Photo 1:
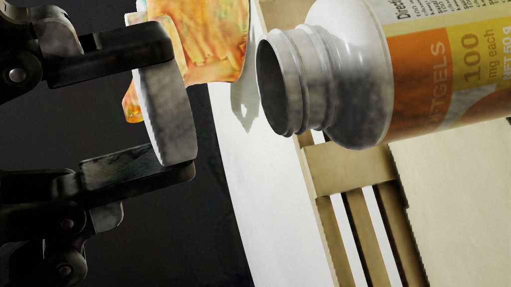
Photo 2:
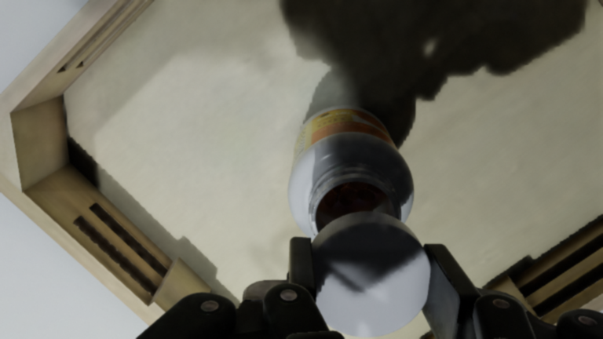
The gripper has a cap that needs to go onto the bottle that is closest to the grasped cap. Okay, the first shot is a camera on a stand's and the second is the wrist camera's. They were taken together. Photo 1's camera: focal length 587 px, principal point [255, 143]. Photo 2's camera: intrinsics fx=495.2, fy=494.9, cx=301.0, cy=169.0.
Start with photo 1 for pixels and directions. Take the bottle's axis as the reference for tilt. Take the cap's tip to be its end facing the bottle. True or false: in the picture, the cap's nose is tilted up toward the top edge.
True
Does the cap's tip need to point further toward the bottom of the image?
Yes
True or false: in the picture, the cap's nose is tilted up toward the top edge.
True
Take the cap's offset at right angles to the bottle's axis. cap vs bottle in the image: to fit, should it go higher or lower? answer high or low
low
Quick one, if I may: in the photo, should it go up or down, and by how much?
Down, 0.8 mm
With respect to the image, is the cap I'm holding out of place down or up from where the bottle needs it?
up
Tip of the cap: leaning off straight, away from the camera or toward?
Away
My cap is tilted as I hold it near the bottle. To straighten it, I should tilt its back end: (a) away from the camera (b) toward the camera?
a
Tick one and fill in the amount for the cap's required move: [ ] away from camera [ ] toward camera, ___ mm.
Toward camera, 4.2 mm
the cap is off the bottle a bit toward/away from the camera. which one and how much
away, 4.2 mm
